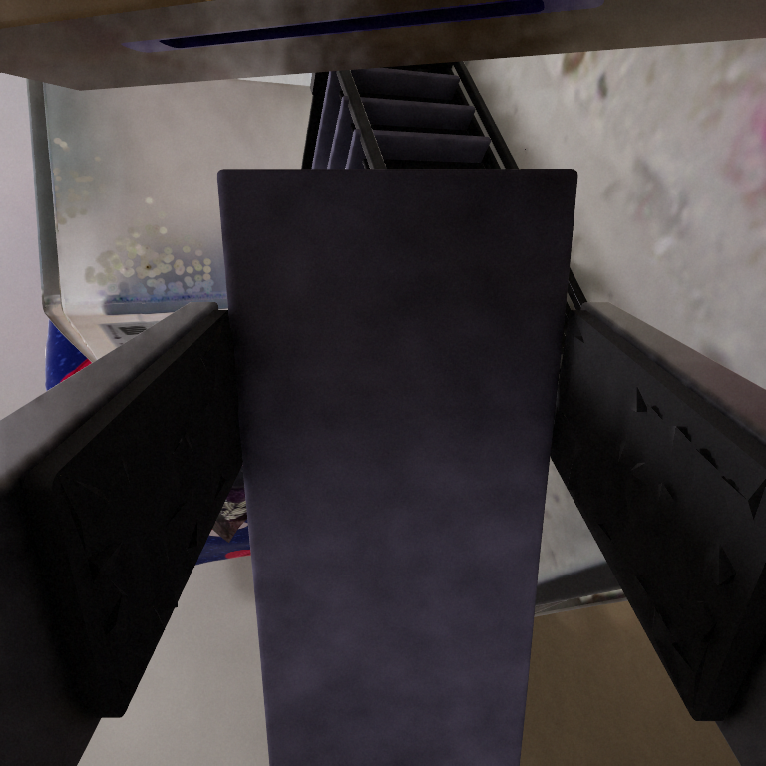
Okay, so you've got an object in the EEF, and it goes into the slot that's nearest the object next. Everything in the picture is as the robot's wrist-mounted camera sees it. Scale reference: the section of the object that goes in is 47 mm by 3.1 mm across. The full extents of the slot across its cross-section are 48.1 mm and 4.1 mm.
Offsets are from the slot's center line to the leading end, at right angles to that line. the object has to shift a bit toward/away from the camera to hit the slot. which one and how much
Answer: toward, 1.5 mm
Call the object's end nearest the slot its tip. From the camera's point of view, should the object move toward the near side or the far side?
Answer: Toward the near side.
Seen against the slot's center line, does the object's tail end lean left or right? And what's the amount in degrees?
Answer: 0.4 degrees right
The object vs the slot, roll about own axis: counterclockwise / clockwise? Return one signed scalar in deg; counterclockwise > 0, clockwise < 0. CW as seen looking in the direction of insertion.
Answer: -19.5
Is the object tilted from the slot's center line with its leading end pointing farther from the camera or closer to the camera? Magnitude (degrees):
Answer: 1.3 degrees farther
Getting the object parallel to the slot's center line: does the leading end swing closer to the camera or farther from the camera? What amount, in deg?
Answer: 1.3 degrees closer
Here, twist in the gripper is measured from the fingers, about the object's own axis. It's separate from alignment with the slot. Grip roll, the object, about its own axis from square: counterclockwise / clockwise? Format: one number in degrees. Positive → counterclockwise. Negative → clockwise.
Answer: -0.8
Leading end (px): (397, 168)
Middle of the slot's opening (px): (332, 27)
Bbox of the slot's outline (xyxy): [168, 1, 543, 46]
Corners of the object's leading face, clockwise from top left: (216, 168), (579, 167), (571, 169), (222, 169)
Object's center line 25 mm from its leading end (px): (396, 354)
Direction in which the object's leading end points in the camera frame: [0.00, -0.95, -0.30]
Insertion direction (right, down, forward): [0.01, -0.95, -0.32]
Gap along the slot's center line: 15.4 mm
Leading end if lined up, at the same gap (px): (335, 167)
